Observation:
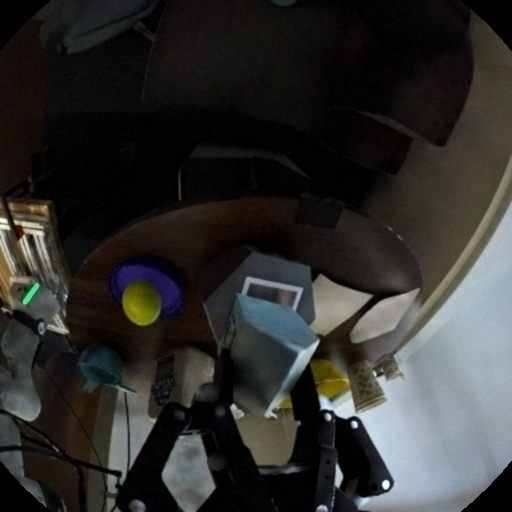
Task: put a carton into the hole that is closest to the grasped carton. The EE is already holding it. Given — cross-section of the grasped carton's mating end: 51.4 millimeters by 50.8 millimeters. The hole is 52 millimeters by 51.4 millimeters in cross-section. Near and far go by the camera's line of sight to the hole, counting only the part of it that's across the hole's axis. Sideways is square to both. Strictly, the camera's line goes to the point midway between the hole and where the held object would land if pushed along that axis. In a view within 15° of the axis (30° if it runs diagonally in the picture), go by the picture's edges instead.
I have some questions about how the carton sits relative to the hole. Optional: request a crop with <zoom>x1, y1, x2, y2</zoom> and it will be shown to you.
<zoom>170, 240, 360, 430</zoom>
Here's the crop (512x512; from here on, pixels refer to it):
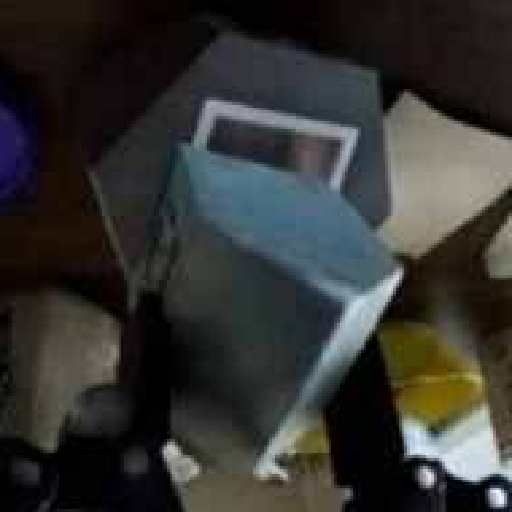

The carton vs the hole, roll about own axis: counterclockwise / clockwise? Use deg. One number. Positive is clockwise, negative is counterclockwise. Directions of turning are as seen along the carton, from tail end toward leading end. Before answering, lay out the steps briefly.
Across its leading end, its midline runs from (151, 216) to (302, 253)
Matched to the hole, that would run from (150, 220) to (303, 250)
So it's rolled about 3° clockwise
=> 3

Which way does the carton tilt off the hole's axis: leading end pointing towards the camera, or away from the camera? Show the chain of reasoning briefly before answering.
Leading end at (229, 236)
50 mm back along its center line: (264, 331)
If it were straight, that would be at (301, 330)
The difference has a component of 19.7 px towards the camera
At about 2.91 px/mm, that's 19.7 / 2.91 = 6.8 mm
Its tail end leans asin(6.8 / 50) = 8° that way, so its leading end points away from the camera
=> Away

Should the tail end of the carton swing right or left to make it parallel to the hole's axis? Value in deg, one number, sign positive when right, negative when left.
7
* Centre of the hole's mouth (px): (260, 197)
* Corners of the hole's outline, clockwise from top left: (214, 114), (344, 139), (299, 266), (172, 255)
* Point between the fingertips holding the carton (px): (250, 323)
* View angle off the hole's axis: 34°
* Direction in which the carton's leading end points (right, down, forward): [-0.17, -0.16, 0.97]
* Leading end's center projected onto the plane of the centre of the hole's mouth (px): (207, 207)
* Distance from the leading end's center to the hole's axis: 19.4 mm
